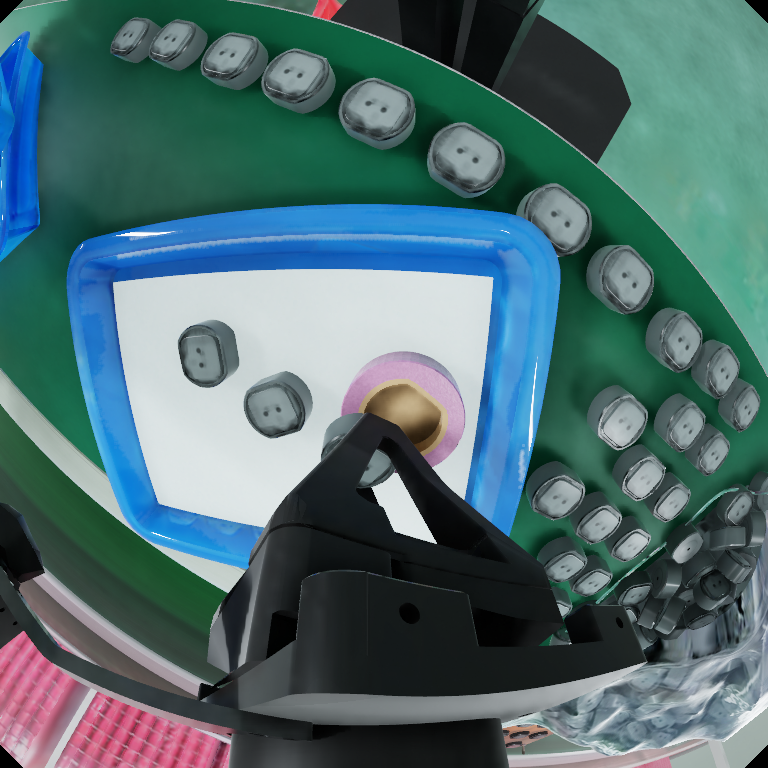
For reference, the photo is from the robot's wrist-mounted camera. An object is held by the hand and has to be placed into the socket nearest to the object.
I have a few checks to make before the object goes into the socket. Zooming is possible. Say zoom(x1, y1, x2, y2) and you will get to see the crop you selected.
zoom(240, 270, 480, 510)
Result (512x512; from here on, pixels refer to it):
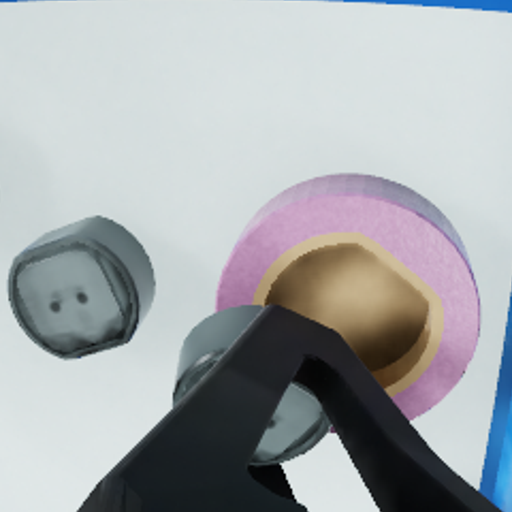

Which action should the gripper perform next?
Tilt the object's tail end 9 degrees left and 9 degrees to the near side, pivoting on its leading end. Shift the object 14.7 mm right and 9.9 mm to the near side. Then guide it straight in.
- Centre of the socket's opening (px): (346, 323)
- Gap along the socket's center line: 4.1 mm
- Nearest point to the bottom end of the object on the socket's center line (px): (345, 333)
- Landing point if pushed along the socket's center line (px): (258, 353)
